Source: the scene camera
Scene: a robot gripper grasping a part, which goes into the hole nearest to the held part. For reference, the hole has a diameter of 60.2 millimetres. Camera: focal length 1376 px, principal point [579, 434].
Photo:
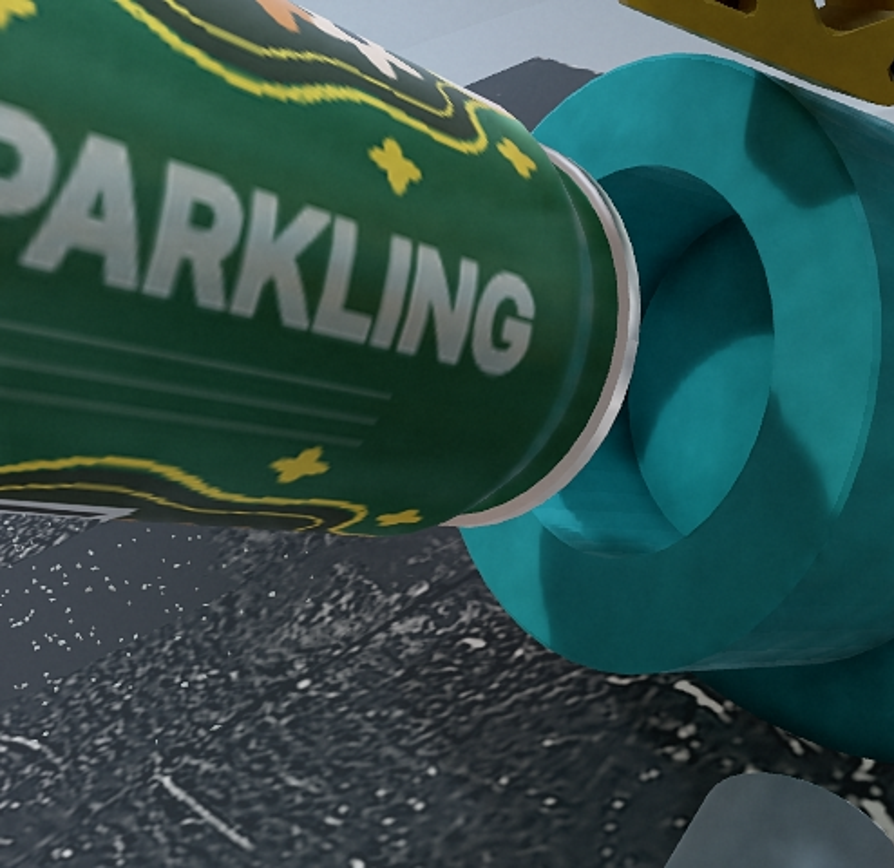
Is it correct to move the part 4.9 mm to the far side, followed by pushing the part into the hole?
Not yet. Swing the part's back end 4° toward the bottom of the picture and 13° to the far side, pivoting on its leading end. Then make that move, and push it straight in.

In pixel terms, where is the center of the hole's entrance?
[620, 361]

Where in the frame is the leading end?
[474, 331]

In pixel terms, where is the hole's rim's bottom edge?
[589, 555]

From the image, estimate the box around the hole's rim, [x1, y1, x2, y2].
[495, 165, 774, 559]

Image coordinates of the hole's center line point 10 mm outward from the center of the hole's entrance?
[572, 354]

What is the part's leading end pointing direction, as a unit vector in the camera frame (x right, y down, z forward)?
[0.56, 0.10, 0.82]

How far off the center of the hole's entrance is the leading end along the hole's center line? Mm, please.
32.3 mm

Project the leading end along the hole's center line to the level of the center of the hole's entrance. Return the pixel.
[643, 358]

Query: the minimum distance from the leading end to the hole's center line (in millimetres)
5.0
